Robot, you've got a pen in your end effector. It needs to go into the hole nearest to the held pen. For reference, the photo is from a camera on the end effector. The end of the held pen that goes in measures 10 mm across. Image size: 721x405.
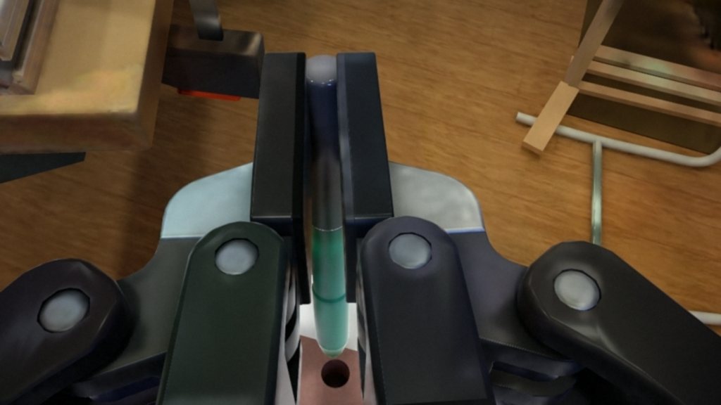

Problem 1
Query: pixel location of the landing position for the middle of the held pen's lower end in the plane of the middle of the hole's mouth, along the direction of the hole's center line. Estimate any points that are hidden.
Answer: (331, 383)
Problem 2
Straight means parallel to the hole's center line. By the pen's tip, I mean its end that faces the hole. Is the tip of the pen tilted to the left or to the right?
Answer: The tip is tilted to the right.
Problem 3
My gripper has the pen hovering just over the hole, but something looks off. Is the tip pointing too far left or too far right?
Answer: Too far right.
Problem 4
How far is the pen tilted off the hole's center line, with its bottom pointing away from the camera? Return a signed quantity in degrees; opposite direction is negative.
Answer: -6
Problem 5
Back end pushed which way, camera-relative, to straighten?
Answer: Toward the camera.
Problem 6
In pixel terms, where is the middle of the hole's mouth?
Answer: (335, 373)
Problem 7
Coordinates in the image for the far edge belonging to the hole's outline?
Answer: (336, 359)
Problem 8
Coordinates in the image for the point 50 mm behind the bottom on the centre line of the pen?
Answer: (329, 270)
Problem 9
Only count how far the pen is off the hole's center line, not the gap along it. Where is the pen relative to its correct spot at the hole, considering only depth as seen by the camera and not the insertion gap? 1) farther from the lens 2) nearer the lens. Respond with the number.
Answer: 2
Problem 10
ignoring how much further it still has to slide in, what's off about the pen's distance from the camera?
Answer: it's too close
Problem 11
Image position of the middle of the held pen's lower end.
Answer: (333, 354)
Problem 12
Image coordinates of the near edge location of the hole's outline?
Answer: (334, 388)
